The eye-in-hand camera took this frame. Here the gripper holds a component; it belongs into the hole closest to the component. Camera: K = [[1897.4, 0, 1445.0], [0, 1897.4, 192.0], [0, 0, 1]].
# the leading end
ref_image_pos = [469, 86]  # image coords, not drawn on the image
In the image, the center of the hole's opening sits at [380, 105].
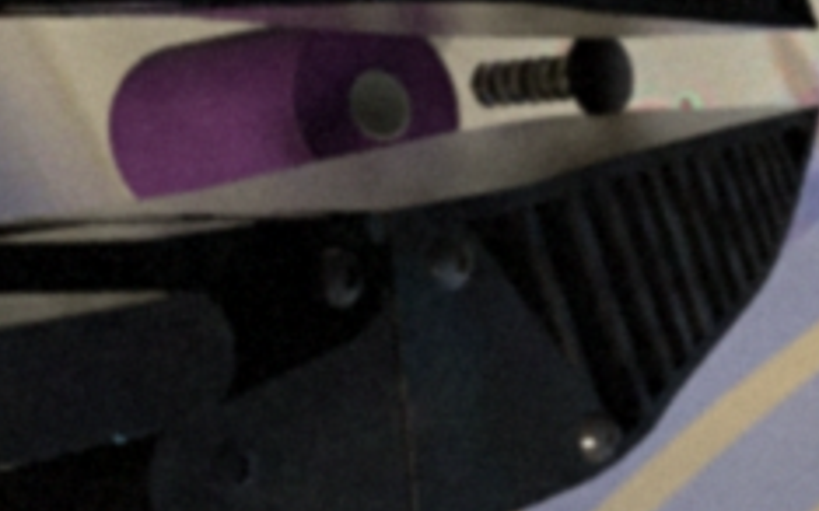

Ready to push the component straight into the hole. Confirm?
Not yet. Tilt the component's rear end 4 degrees up in the image and 6 degrees toward the camera, pivoting on its leading end. Shift the component 3.0 mm toward the camera. Then guide it straight in.
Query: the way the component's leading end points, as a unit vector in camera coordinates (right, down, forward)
[-0.98, 0.07, 0.20]
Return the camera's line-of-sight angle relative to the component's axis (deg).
52 degrees
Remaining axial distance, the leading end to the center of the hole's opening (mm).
8.1 mm
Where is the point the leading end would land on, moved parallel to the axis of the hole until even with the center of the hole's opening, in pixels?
[404, 98]
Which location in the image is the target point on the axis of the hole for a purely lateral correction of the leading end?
[445, 93]
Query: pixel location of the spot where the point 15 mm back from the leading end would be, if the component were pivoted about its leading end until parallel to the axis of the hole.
[594, 63]
